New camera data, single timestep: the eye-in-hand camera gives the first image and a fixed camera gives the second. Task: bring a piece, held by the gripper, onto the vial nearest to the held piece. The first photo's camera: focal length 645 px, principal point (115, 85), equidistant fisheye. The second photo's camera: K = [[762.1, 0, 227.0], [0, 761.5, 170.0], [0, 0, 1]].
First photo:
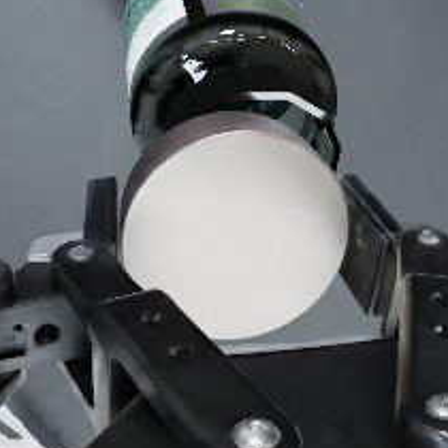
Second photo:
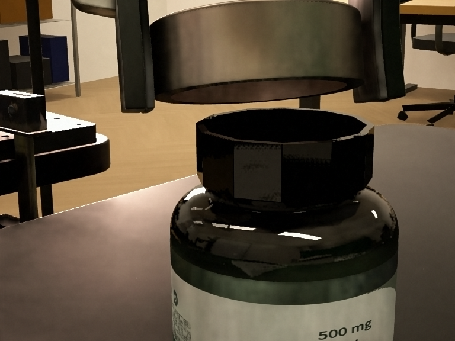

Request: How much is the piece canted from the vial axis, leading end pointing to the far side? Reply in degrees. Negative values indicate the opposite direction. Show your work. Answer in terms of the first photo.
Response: Leading end at (226, 213)
10 mm back along its center line: (233, 229)
If it were straight, that would be at (232, 239)
The difference has a component of 8.0 px to the near side
At about 2.97 px/mm, that's 8.0 / 2.97 = 2.7 mm
Its rear end leans asin(2.7 / 10) = 16° that way, so its leading end points to the far side
Answer: 16
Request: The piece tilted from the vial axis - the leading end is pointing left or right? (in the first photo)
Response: Left
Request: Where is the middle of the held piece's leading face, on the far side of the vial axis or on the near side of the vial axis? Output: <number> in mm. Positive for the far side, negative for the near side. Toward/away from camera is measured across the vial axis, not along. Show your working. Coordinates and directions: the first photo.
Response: The first photo: leading end at (226, 213), vial at (254, 169)
The second photo: leading end at (258, 92), vial at (284, 123)
Let g be the gap along the axis, d the offset away from the first photo's camera, and s the offset to the right in the first photo
s ≈ -10.2 mm
In the first photo it looks 8.3 mm out along the axis: 0.62 g + 0.78 d + 0.04 s = 8.3
In the second photo it looks 8.0 mm out along the axis: 0.98 g - 0.17 d + 0.11 s = 8.0
Solving: g = 9.9 mm, d = 3.3 mm
Answer: 3.3
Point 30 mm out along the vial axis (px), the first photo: (279, 246)
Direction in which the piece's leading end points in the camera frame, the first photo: [-0.01, -0.21, 0.98]
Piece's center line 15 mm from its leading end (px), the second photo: (254, 34)
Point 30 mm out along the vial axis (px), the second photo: (285, 10)
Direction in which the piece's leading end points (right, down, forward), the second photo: [0.07, 1.00, -0.01]
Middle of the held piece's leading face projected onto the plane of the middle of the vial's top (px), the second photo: (258, 129)
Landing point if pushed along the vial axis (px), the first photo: (220, 189)
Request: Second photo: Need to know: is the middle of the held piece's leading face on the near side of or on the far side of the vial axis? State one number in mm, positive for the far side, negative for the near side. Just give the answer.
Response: -8.1
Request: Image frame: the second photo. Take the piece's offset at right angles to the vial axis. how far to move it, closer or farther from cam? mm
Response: farther, 8.1 mm
